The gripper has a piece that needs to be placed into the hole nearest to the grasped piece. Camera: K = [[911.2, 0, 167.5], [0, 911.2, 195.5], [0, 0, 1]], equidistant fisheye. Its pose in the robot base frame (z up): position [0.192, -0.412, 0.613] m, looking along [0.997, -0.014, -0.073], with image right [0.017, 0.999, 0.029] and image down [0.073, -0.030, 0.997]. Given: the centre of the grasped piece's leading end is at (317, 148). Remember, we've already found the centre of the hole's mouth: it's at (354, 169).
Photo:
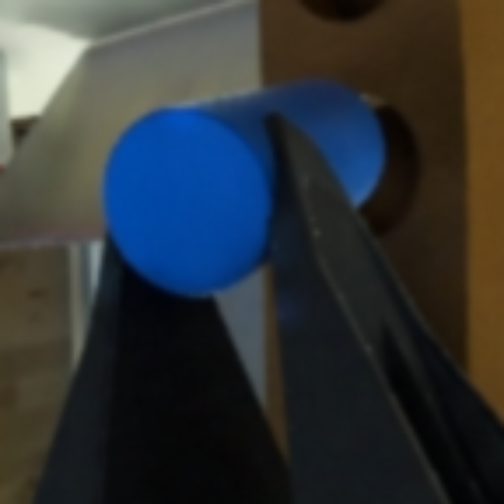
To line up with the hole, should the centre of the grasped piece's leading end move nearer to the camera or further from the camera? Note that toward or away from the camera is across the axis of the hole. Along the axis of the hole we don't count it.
Further
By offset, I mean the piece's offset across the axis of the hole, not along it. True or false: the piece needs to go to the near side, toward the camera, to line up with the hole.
False
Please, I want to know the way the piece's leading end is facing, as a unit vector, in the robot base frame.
[0.84, 0.48, -0.24]
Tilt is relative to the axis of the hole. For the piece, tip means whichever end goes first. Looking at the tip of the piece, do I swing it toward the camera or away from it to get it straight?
Toward
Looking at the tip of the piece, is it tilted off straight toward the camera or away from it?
Away
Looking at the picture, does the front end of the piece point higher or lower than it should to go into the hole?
higher
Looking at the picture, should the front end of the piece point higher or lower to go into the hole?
lower
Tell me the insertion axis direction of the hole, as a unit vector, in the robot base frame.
[0.73, 0.68, 0.00]
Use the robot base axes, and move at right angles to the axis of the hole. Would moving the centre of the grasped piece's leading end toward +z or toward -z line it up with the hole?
+z
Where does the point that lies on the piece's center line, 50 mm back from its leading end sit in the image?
(210, 192)
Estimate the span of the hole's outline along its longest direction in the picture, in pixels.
148 px
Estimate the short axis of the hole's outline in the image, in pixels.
124 px
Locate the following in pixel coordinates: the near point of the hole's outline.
(418, 177)
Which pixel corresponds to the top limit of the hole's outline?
(362, 95)
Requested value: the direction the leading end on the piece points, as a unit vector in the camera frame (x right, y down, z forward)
[0.49, -0.19, 0.85]
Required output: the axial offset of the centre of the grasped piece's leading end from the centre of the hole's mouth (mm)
20.3 mm
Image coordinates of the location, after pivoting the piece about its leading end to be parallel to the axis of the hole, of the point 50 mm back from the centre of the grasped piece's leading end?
(148, 126)
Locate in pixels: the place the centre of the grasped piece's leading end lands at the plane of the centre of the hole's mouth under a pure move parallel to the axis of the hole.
(368, 154)
